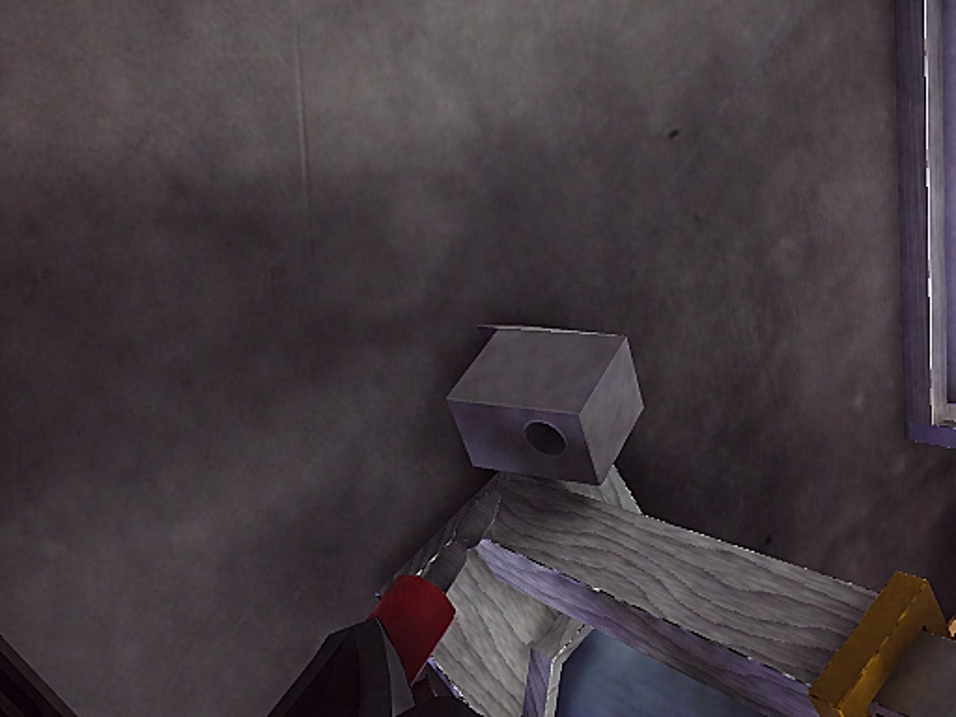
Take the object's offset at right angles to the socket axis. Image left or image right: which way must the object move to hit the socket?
Image right
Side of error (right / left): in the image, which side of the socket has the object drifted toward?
Left
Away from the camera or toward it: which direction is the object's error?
Away from the camera.
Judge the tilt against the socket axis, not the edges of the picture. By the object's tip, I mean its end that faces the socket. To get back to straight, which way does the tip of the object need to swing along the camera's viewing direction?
Toward the camera
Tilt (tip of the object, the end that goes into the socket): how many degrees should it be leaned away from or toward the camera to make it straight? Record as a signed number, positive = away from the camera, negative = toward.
-2°
